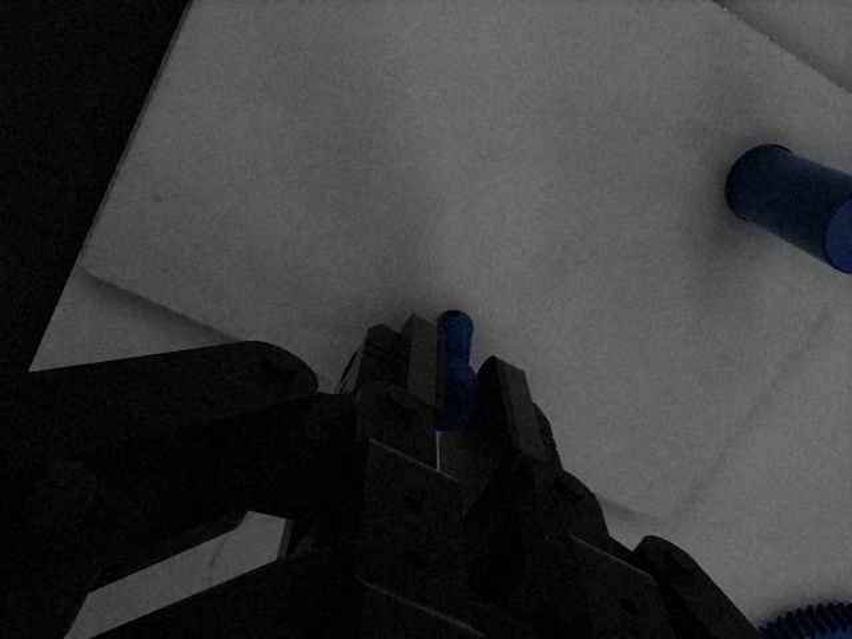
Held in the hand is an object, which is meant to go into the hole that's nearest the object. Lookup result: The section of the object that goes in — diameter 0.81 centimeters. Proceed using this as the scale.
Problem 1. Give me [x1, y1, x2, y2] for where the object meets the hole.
[380, 290, 520, 430]
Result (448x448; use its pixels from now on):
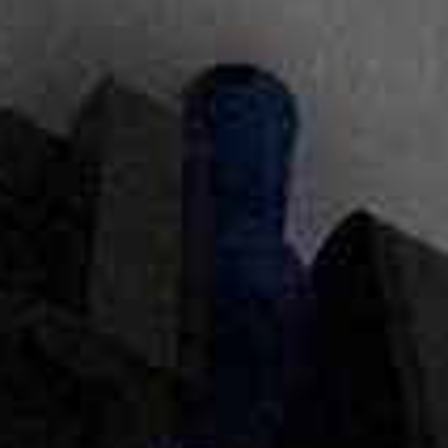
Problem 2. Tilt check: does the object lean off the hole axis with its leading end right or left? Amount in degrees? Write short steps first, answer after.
Leading end at (235, 135)
20 mm back along its center line: (211, 292)
If it were straight, that would be at (283, 264)
The difference has a component of 77.8 px left
At about 16.28 px/mm, that's 77.8 / 16.28 = 4.8 mm
Its rear end leans asin(4.8 / 20) = 14° that way, so its leading end points right
So: 14 degrees right
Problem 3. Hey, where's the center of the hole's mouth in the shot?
(232, 126)
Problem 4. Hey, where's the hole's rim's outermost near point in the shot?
(211, 69)
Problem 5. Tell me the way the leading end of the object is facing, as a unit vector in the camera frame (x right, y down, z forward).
[0.10, -0.46, 0.88]
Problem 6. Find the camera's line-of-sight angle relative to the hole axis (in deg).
24
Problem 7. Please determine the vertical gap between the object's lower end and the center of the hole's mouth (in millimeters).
1.6
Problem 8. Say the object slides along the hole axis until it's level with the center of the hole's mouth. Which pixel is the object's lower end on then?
(232, 126)
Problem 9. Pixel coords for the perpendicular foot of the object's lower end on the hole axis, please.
(235, 135)
